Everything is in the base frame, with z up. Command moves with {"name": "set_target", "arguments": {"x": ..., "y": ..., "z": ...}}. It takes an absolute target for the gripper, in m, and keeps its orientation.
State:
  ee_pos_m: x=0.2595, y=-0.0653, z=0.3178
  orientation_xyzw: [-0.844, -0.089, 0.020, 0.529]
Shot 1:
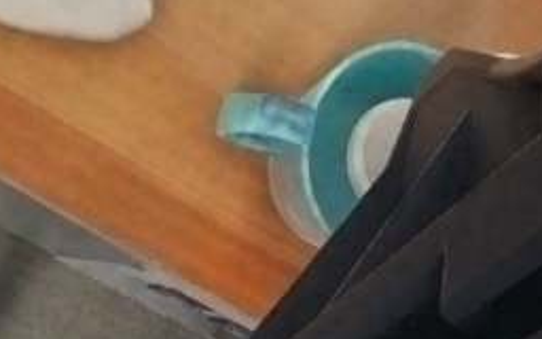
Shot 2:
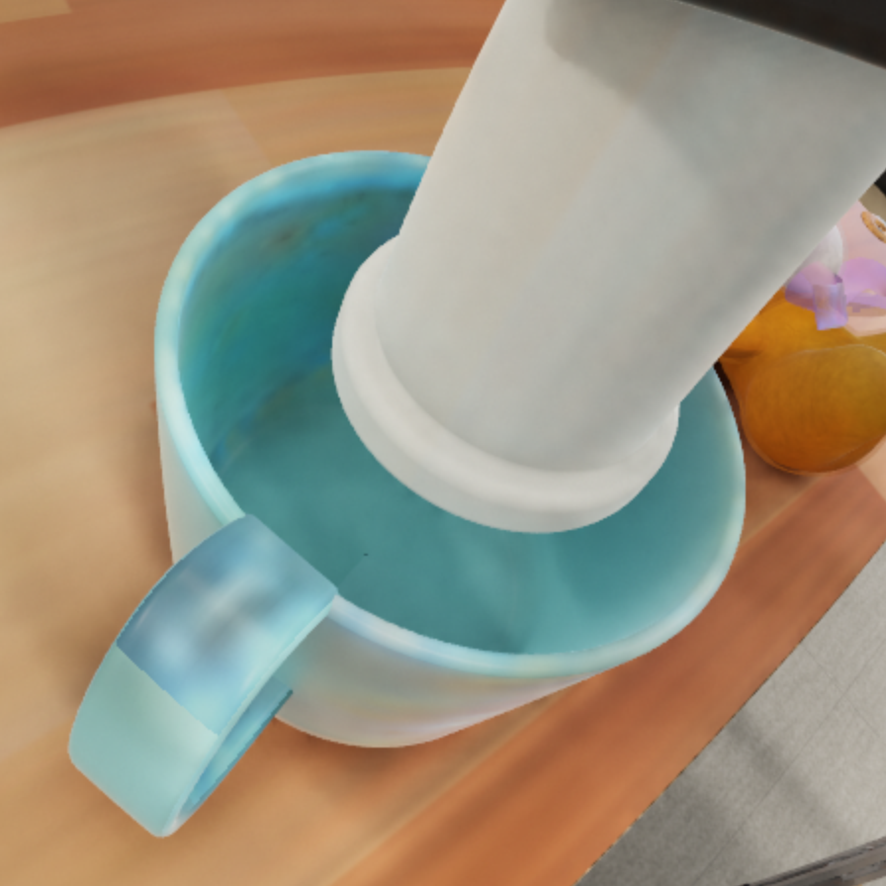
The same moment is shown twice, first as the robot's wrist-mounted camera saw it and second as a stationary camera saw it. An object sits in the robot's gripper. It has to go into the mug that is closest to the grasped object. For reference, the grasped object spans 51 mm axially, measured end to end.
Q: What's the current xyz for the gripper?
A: x=0.2595, y=-0.0653, z=0.3178
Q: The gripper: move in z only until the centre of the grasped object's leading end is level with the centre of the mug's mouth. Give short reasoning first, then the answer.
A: Now at x=0.2595, y=-0.0653, z=0.3178
Move by x=0.0000, y=0.0000, z=-0.0035
x: 0.2595 + 0.0000 = 0.2595
y: -0.0653 + 0.0000 = -0.0653
z: 0.3178 - 0.0035 = 0.3143
Answer: {"name": "set_target", "arguments": {"x": 0.2595, "y": -0.0653, "z": 0.3143}}
